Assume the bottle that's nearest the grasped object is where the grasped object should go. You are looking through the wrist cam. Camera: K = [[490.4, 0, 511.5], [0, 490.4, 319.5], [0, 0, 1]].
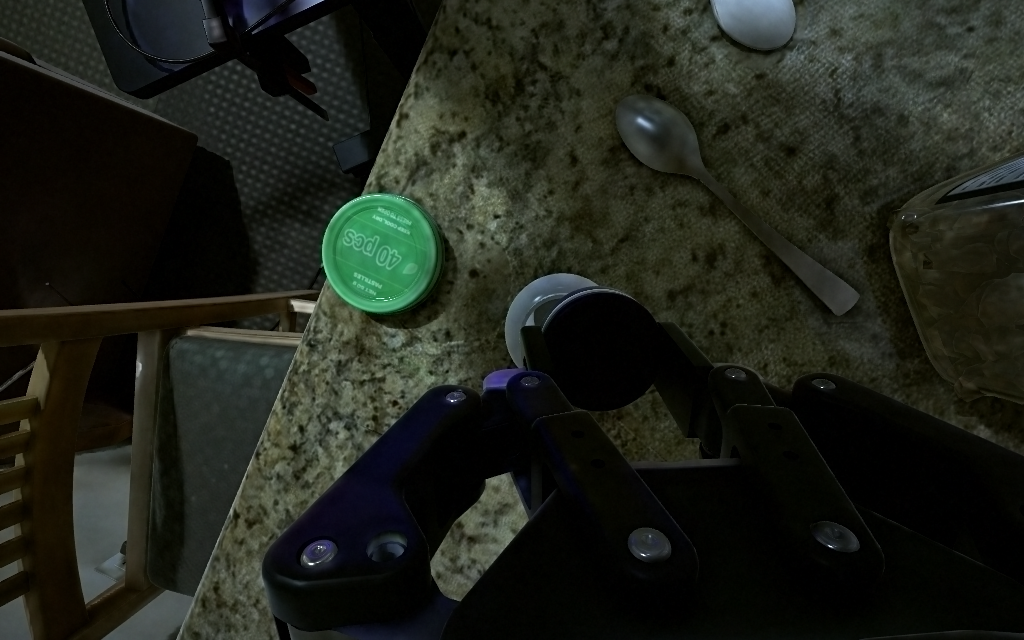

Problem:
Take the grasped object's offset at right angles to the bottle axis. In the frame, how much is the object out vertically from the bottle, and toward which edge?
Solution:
1.0 mm, toward the top edge
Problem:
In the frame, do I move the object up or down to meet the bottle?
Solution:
down
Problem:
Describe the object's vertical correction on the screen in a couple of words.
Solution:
Move it down
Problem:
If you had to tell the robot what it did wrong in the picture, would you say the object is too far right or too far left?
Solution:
I'd say it's too far right.
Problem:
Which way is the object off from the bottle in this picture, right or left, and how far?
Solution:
Right, 10.6 mm
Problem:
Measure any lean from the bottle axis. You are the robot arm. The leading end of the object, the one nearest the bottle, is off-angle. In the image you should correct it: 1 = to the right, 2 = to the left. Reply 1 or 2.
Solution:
1
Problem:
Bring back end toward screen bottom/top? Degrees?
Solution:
Toward screen top, 9°
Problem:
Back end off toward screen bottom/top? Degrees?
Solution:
Toward screen bottom, 9°
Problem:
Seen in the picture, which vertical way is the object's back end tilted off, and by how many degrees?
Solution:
Down, 9°
